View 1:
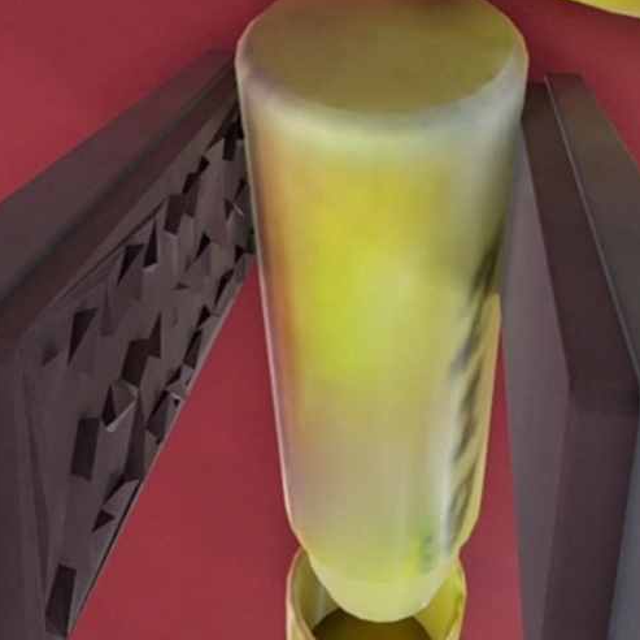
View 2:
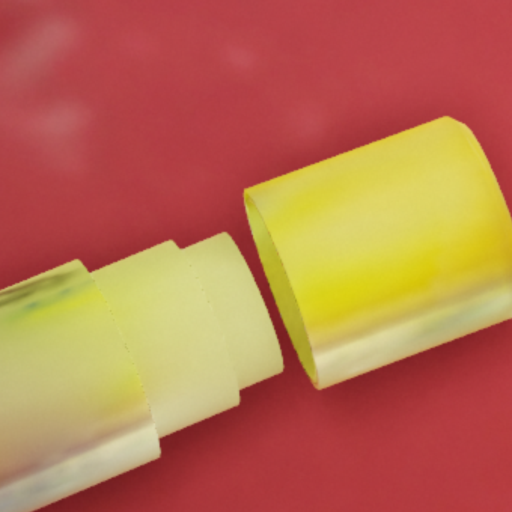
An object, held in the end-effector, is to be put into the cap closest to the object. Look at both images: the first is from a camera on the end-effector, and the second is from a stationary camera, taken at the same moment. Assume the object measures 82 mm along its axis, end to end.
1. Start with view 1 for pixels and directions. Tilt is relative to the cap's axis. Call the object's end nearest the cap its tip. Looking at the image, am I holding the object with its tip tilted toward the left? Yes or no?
No

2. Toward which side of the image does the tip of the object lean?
Right

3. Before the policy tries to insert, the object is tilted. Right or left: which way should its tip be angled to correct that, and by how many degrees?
Left, 3.0 degrees

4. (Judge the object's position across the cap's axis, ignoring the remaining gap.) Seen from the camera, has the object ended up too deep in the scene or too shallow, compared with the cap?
Too deep
